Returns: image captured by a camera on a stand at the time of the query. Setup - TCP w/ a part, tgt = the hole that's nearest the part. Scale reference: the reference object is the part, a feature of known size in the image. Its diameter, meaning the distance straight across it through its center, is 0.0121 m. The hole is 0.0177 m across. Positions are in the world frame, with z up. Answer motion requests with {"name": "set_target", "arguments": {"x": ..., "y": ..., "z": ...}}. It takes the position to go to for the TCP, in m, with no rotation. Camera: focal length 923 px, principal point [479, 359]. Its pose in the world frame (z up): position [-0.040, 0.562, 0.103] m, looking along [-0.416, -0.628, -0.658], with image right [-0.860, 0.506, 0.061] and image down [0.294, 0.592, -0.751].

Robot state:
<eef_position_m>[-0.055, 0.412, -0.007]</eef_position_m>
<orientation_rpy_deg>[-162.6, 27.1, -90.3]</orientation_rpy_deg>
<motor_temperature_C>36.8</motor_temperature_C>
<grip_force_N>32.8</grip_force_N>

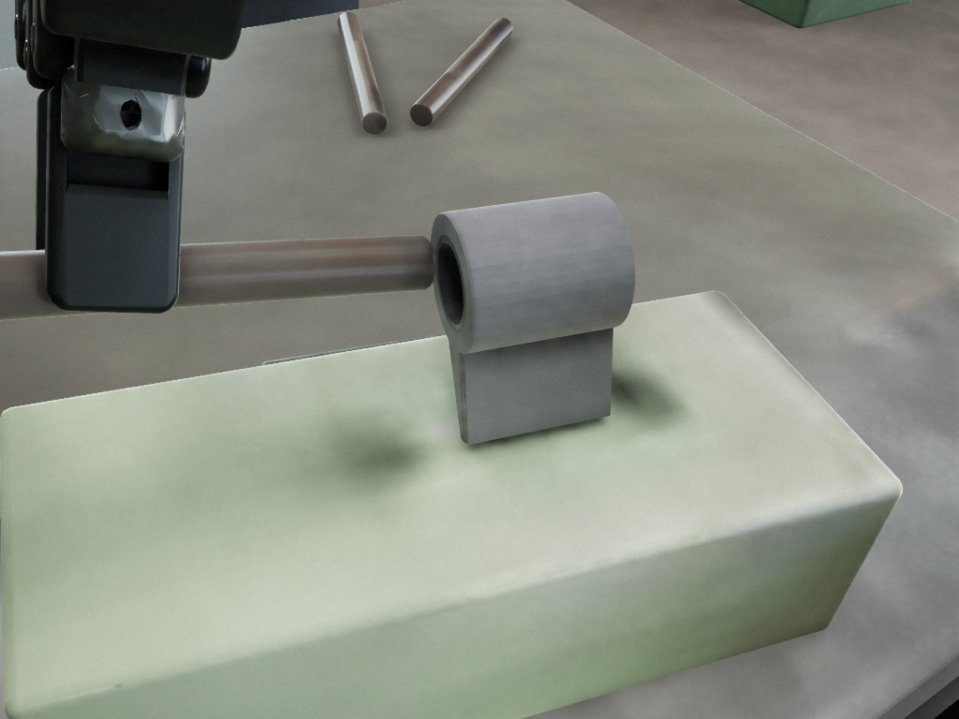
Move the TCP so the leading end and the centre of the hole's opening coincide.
{"name": "set_target", "arguments": {"x": -0.057, "y": 0.420, "z": -0.008}}
